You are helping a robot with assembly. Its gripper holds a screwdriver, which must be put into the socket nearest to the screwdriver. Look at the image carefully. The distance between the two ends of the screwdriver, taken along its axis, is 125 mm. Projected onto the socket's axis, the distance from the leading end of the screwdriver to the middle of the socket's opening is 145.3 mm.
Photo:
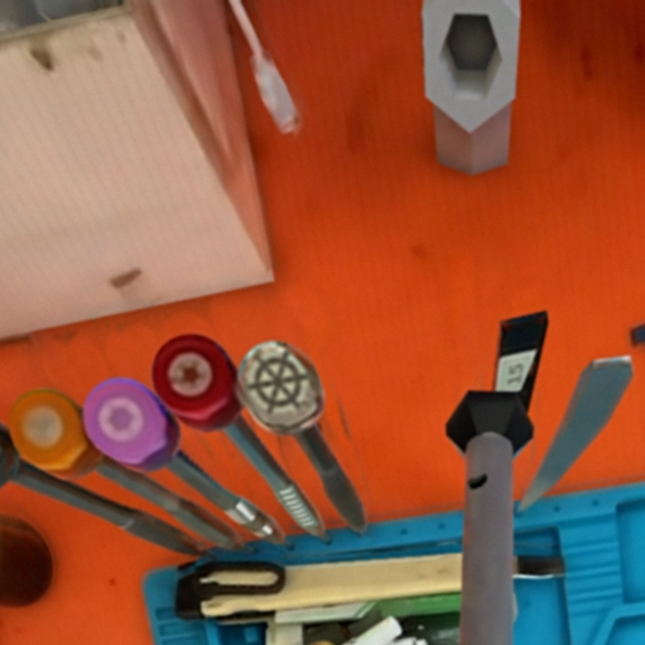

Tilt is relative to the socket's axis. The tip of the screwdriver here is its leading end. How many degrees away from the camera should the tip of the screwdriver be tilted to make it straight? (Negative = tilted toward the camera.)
5°

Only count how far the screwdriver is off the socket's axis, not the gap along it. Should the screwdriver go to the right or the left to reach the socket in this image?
The left

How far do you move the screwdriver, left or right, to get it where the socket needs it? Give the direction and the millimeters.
6.9 mm left

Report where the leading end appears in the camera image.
(489, 420)

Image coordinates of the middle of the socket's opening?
(470, 59)

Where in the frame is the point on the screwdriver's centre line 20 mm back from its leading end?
(488, 514)

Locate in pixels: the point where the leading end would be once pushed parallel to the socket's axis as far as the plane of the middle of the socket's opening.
(495, 59)

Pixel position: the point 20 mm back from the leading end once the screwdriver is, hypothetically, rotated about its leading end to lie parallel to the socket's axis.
(488, 507)
